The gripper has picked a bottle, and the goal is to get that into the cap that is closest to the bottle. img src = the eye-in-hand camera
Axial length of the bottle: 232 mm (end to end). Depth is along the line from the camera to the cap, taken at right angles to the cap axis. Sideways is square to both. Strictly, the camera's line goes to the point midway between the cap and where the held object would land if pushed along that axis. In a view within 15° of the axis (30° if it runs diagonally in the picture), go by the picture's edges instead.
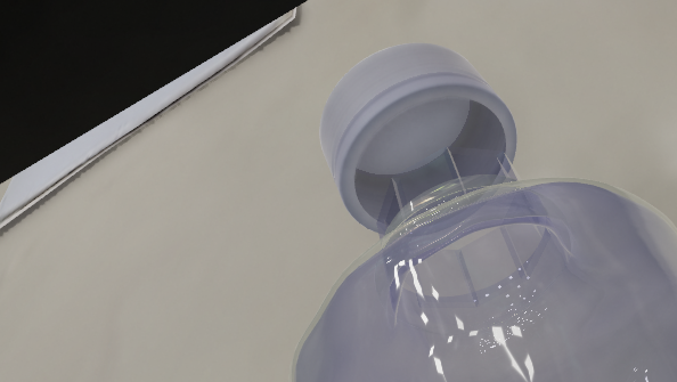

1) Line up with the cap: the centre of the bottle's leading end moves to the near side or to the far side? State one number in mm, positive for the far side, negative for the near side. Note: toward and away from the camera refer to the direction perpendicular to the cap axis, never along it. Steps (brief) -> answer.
Leading end at [452, 204], cap at [432, 165]
Gap along the axis ≈ 2.9 mm
Pushed straight in, it lands at [445, 193]
Its miss has a component of 30.1 px to the far side
Scale that way ≈ 4.29 px/mm
Offset = 30.1 / 4.29 = 7.0 mm
=> -7.0

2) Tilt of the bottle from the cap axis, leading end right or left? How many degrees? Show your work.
Leading end at [452, 204]
20 mm back along its center line: [487, 303]
If it were straight, that would be at [507, 294]
The difference has a component of 21.3 px left
At about 7.11 px/mm, that's 21.3 / 7.11 = 3.0 mm
Its back end leans asin(3.0 / 20) = 9° that way, so its leading end points right
=> right, 9°
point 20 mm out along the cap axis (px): [485, 252]
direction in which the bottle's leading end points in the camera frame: [-0.24, -0.58, 0.78]
